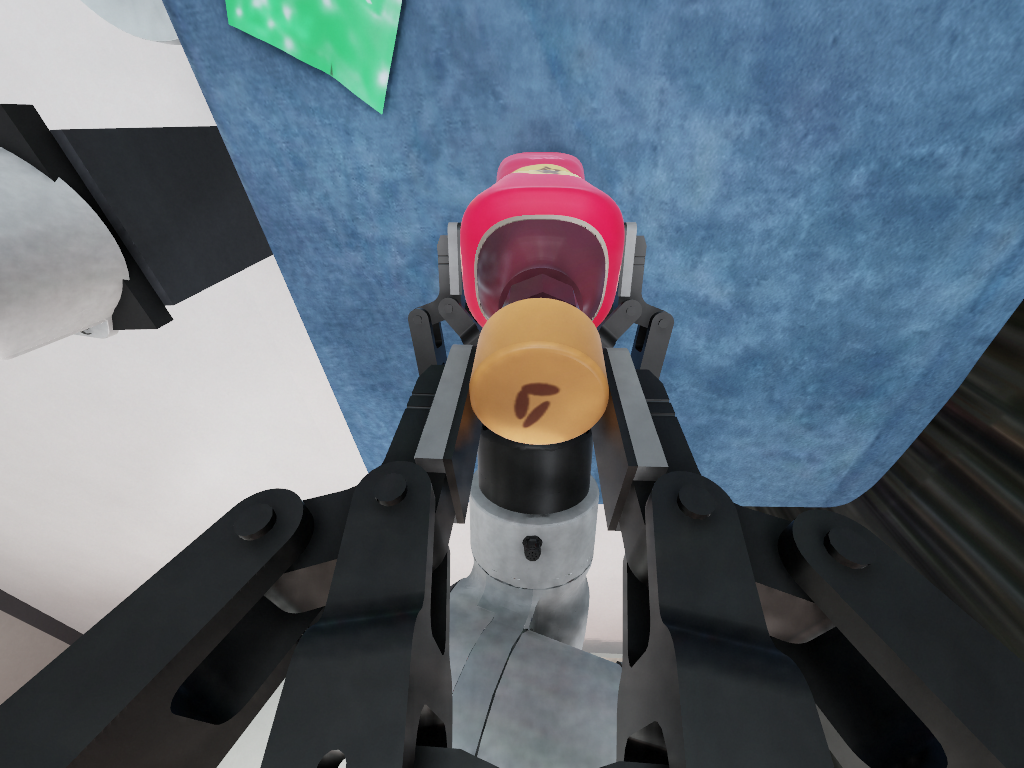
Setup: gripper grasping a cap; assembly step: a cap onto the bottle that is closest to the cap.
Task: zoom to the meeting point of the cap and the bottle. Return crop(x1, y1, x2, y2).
crop(390, 180, 630, 420)
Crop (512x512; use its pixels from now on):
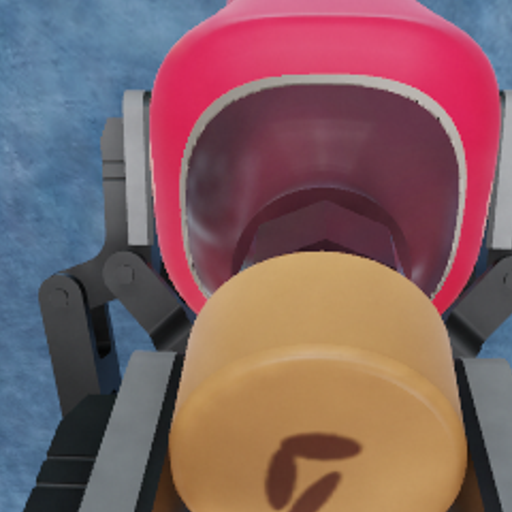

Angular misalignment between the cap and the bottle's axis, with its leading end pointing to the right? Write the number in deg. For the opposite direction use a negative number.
1

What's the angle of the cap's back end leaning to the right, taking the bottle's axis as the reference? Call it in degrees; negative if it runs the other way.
-1

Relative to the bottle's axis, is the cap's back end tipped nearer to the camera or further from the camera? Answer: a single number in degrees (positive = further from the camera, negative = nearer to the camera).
6
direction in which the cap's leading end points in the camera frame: [0.07, -0.67, 0.74]
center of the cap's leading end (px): (317, 367)
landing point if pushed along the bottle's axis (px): (317, 316)
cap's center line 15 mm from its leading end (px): (315, 455)
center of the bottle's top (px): (321, 330)
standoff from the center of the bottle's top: 12.7 mm
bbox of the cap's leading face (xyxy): [187, 250, 450, 461]
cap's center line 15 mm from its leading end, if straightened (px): (317, 444)
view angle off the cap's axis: 37°
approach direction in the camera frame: [0.06, -0.59, 0.81]

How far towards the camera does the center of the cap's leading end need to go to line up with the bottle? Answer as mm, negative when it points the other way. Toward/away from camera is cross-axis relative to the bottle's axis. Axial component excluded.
-2.1
